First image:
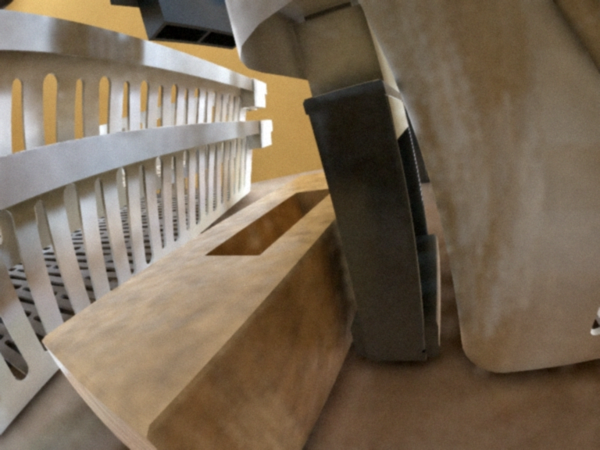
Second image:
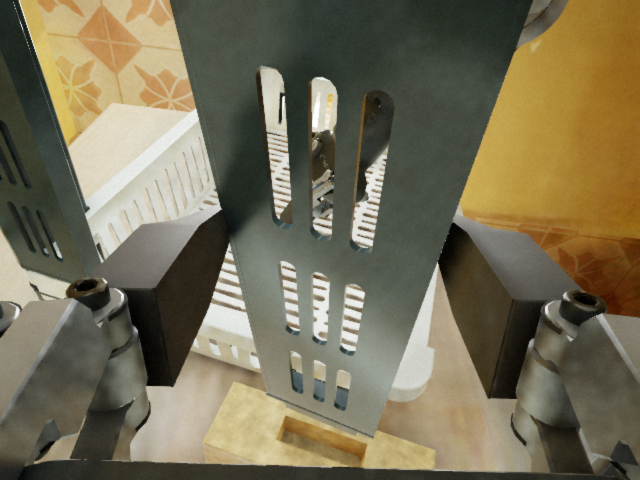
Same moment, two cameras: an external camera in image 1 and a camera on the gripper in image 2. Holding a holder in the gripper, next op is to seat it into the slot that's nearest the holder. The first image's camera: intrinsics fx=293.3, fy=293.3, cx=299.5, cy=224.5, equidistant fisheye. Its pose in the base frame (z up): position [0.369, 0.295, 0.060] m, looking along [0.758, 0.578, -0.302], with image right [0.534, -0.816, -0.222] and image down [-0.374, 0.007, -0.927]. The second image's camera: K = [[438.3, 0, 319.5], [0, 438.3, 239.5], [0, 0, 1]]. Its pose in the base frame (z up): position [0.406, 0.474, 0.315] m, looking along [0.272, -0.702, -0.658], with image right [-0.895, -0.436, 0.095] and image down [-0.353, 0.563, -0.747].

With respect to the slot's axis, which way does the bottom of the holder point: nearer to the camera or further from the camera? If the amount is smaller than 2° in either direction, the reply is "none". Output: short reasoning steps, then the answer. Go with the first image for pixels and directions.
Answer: Bottom at (203, 36)
10 mm back along its center line: (195, 15)
If it were straight, that would be at (198, 12)
The difference has a component of 1.7 px further from the camera
At about 1.24 px/mm, that's 1.7 / 1.24 = 1.4 mm
Its tail end leans asin(1.4 / 10) = 8° that way, so its bottom points nearer to the camera
So: Nearer
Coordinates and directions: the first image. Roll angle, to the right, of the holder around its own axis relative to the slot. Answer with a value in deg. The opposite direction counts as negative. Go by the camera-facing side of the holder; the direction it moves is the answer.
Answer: -4
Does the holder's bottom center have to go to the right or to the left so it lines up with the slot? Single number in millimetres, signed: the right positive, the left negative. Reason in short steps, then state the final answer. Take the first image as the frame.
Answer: Bottom at (203, 36), slot at (283, 214)
Gap along the axis ≈ 63.2 mm
Pushed straight in, it lands at (248, 216)
Its miss has a component of 34.3 px to the left
Scale that way ≈ 3.11 px/mm
Offset = 34.3 / 3.11 = 11.0 mm
So: 11.0
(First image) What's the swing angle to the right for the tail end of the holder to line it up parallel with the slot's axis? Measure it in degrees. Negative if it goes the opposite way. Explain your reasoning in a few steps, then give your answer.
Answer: Bottom at (203, 36)
10 mm back along its center line: (195, 15)
If it were straight, that would be at (198, 12)
The difference has a component of 4.0 px to the left
At about 2.98 px/mm, that's 4.0 / 2.98 = 1.3 mm
Its tail end leans asin(1.3 / 10) = 7° that way, so its bottom points to the right
So: 7
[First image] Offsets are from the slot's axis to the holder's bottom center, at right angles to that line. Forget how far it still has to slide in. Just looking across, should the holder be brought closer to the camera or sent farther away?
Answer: closer
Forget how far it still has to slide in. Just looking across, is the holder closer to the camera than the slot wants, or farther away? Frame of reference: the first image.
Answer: farther away
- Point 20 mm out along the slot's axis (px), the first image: (267, 150)
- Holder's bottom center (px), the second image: (323, 413)
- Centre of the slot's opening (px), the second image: (322, 442)
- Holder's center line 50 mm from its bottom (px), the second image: (325, 375)
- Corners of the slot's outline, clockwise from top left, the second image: (285, 415), (367, 444), (361, 470), (275, 439)
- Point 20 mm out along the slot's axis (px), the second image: (325, 427)
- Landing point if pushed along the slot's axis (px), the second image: (313, 463)
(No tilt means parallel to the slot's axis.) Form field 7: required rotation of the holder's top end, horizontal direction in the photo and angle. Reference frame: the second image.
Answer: Right, 3°
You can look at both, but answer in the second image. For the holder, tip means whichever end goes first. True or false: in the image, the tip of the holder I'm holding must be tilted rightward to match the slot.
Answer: False
